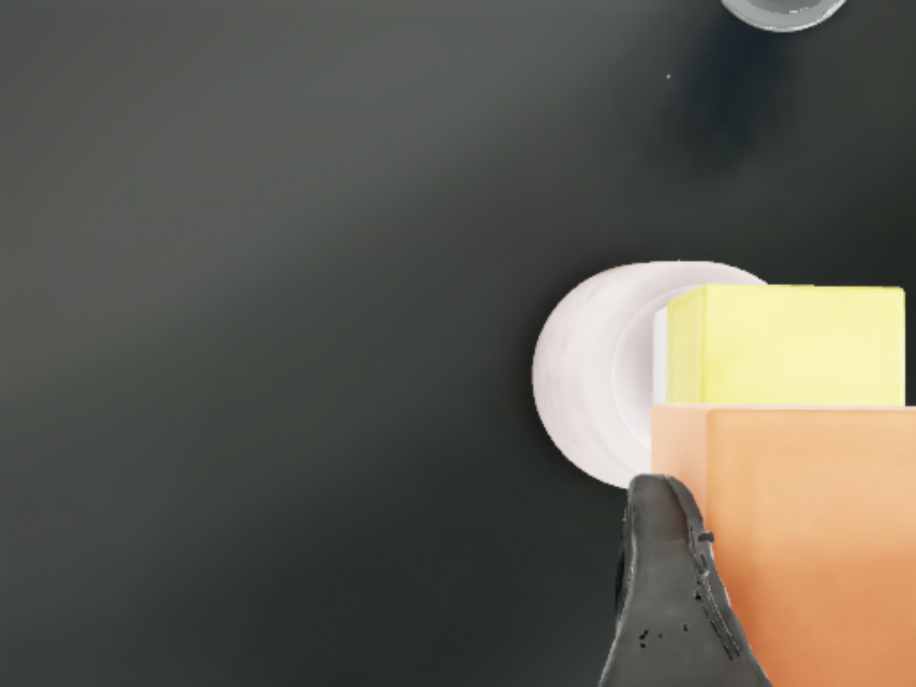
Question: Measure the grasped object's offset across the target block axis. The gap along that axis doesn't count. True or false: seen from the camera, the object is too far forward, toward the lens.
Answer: True
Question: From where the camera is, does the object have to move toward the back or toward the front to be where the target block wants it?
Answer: back
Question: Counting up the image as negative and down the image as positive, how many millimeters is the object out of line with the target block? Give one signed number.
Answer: +22.4 mm
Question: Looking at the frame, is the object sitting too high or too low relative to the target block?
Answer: Too low
